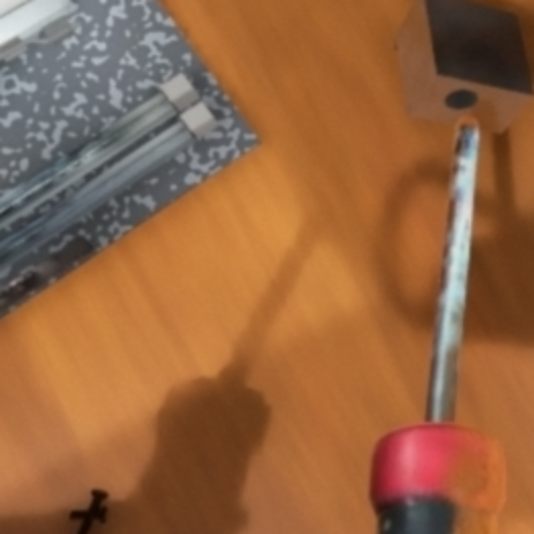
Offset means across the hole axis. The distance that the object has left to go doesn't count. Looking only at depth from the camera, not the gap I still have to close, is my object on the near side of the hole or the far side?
It's on the near side.

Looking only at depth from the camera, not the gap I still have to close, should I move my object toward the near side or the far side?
Toward the far side.

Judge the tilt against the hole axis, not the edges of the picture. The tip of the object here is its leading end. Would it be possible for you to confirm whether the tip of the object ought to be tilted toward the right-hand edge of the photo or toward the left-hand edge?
It ought to be tilted toward the left-hand edge.

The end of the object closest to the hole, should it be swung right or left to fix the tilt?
It should be swung left.

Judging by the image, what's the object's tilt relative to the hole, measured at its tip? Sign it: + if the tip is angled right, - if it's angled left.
9.0°

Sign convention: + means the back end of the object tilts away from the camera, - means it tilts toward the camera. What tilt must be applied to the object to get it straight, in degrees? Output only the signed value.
+5.7

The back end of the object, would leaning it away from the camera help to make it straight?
Yes

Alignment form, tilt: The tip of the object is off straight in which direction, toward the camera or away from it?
The tip is off straight by 5.7° away from the camera.
